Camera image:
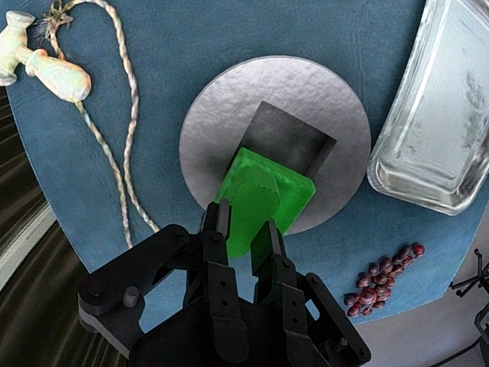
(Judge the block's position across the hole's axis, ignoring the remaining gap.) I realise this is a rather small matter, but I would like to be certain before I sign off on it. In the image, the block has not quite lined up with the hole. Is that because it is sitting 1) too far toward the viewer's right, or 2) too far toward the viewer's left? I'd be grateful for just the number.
2
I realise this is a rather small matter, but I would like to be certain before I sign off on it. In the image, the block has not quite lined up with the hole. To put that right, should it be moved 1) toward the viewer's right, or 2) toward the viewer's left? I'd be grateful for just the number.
1
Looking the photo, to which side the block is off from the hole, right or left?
Left
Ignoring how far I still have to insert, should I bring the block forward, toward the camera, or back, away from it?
I should bring it forward.
